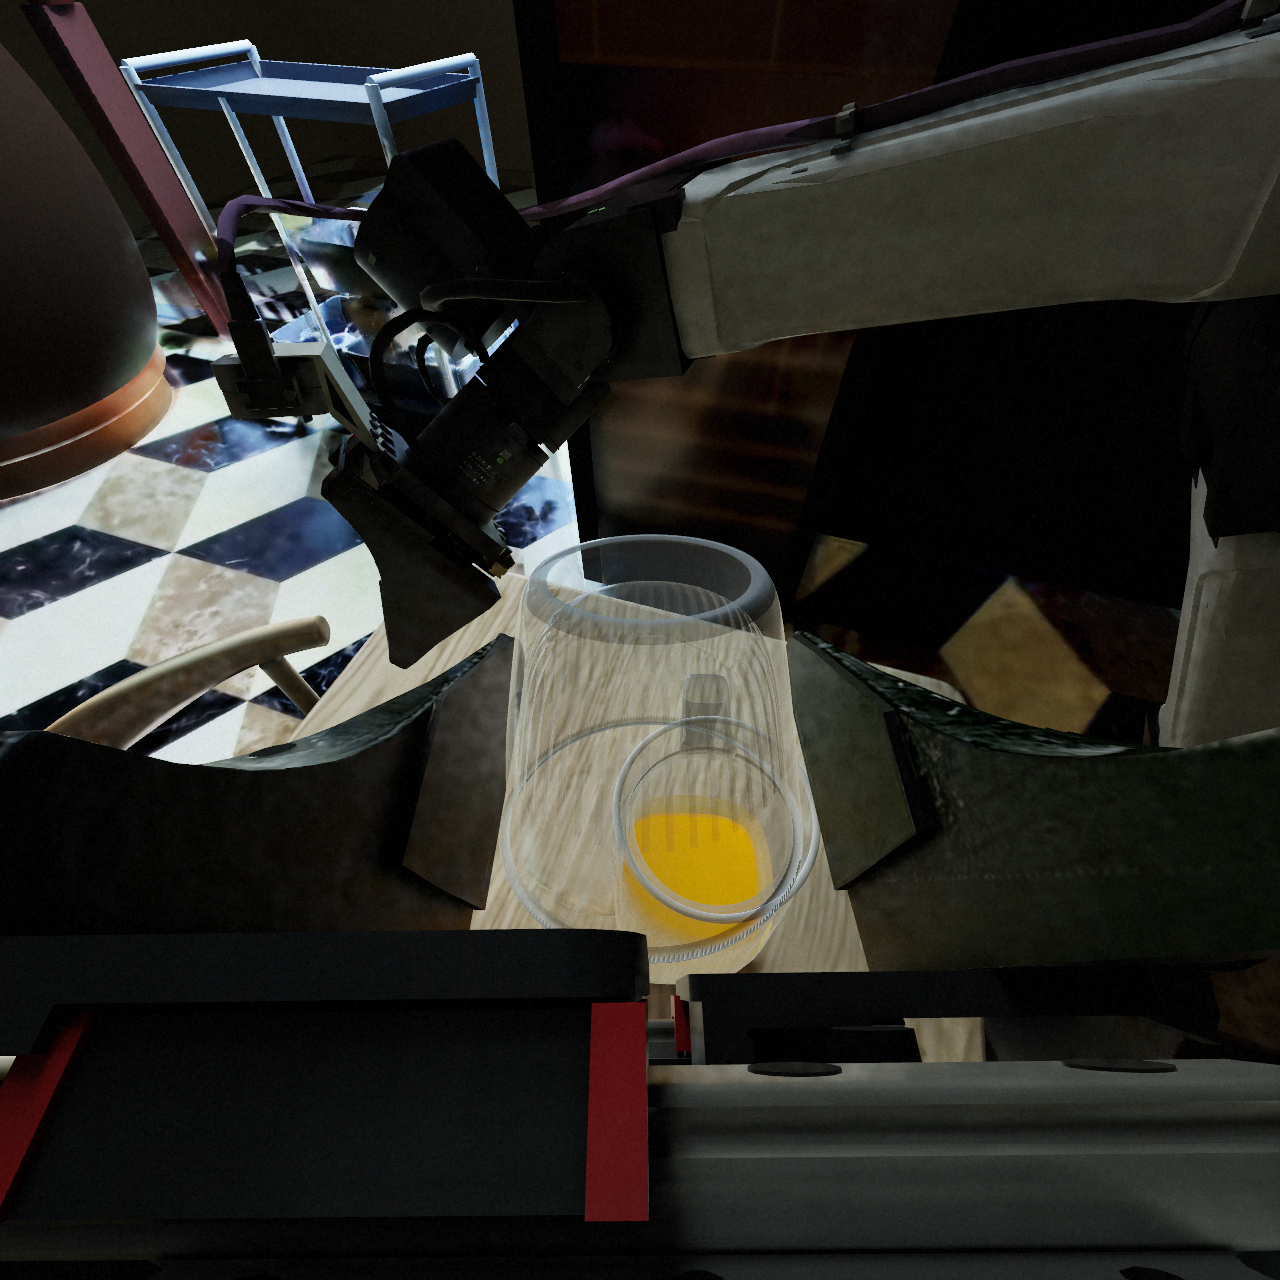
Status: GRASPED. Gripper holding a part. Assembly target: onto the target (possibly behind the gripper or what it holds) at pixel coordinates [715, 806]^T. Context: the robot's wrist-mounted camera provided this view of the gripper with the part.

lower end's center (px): (650, 814)
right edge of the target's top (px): (822, 833)
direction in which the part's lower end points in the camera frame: [0.02, 0.87, 0.50]
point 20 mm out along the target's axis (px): (722, 786)
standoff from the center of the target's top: 32.4 mm
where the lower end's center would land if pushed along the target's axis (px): (649, 844)

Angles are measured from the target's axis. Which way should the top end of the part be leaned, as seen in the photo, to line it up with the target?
Right

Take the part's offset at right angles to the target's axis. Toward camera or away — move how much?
19.2 mm away from the camera.

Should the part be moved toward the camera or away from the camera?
away from the camera

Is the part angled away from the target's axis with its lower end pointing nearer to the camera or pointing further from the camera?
nearer

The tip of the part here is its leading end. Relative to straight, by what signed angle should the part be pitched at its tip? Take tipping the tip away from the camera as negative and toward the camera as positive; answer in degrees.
-23°

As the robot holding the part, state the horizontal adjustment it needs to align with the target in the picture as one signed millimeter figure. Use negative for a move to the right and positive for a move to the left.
-20.4 mm

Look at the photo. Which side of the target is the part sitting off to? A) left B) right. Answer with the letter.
A
